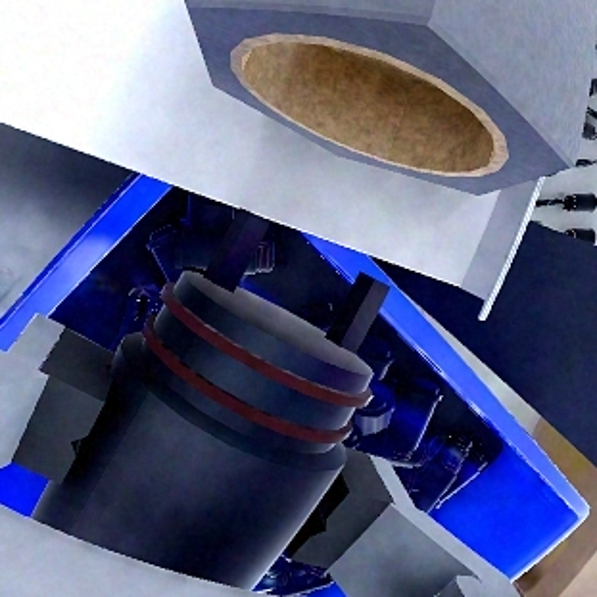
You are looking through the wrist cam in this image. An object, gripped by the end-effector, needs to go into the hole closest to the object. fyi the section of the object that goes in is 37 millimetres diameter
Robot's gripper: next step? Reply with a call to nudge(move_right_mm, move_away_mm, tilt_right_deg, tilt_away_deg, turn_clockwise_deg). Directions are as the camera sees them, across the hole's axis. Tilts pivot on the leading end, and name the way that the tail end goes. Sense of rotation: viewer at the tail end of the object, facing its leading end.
nudge(-0.4, -7.6, 5, 0, 0)
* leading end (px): x=316, y=248
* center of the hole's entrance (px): x=365, y=116
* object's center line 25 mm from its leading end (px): x=241, y=385
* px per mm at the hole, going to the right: 6.7
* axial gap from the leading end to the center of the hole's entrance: 20 mm
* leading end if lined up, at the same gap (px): x=315, y=245
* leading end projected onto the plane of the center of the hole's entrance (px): x=362, y=131
